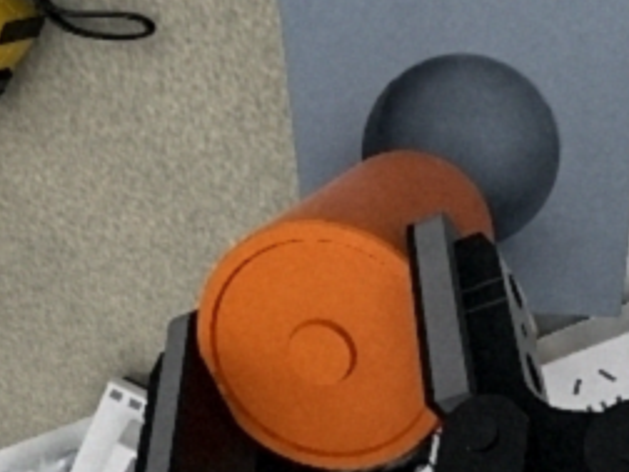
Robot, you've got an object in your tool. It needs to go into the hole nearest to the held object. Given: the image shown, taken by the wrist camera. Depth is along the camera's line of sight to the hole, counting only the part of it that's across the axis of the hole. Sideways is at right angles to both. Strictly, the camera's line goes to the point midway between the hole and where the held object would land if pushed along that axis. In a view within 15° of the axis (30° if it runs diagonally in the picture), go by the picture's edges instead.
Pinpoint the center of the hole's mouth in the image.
(457, 158)
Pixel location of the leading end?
(405, 238)
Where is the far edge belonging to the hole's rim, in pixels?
(417, 240)
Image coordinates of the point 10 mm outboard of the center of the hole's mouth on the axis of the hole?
(452, 168)
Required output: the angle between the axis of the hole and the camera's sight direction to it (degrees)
16.7
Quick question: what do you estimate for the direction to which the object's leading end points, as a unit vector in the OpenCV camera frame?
[0.25, -0.37, 0.89]
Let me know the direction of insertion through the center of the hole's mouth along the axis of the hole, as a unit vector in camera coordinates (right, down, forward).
[0.24, -0.47, 0.85]
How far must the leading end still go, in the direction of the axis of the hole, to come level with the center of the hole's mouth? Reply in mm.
5.7 mm
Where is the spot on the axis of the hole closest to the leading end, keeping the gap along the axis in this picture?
(454, 164)
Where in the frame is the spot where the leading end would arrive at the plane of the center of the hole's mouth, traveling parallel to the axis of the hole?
(409, 231)
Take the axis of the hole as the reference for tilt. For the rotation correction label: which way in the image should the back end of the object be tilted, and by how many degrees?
Right, 3.1°
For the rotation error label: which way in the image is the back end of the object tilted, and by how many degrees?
Left, 3.1°
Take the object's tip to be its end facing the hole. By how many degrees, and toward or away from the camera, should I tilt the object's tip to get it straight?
5.9 degrees, toward the camera.
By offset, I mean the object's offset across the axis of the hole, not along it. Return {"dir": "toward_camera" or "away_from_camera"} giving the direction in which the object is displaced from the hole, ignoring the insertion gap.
{"dir": "away_from_camera"}
